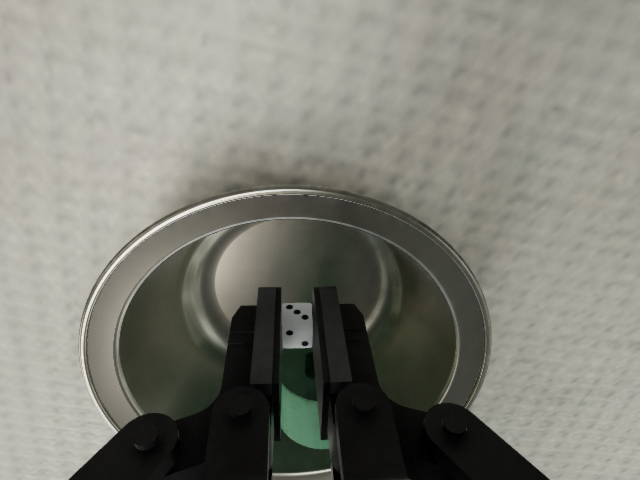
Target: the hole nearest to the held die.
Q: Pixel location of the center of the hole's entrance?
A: x=323, y=364
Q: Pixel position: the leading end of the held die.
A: x=297, y=338
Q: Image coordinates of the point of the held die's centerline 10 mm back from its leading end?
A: x=297, y=315
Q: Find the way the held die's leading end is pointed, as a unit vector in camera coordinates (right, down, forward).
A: [-0.03, 0.83, 0.55]
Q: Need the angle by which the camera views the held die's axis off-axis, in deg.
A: 44
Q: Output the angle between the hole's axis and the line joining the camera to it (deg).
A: 46
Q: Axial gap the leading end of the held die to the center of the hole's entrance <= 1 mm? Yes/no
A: no
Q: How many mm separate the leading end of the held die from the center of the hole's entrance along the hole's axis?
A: 14.1 mm
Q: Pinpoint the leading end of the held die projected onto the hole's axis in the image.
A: x=324, y=332
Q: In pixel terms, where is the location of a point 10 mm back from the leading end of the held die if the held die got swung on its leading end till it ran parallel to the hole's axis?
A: x=297, y=313
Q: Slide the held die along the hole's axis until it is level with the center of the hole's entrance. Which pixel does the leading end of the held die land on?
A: x=297, y=370
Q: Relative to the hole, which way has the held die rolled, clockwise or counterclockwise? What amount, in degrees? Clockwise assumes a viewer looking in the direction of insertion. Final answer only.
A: 0°
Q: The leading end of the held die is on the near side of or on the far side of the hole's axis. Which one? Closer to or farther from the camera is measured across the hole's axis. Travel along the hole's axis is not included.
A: near side
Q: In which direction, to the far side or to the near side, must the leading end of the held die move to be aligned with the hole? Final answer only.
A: far side
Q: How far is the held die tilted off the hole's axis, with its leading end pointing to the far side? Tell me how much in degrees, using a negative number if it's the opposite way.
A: +5
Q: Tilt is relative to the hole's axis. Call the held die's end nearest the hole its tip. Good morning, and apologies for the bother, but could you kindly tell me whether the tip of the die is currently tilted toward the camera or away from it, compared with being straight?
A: Away
